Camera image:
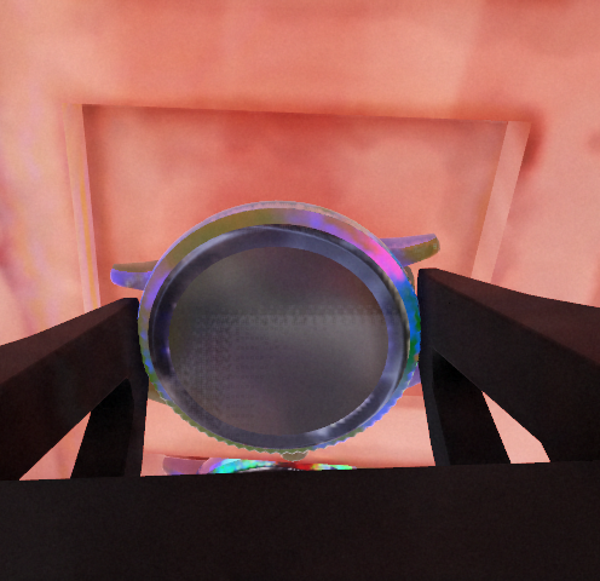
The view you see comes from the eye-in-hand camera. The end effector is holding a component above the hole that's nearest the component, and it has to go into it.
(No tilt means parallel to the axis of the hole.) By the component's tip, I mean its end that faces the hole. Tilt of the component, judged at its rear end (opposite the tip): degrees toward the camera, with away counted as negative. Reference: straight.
11.1°

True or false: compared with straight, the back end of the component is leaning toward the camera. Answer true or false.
true

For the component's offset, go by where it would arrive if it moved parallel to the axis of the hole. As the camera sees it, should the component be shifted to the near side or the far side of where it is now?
the near side

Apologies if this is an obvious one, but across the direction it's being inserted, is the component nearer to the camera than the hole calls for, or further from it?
further

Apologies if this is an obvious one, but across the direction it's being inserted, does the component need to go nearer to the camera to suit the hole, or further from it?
nearer
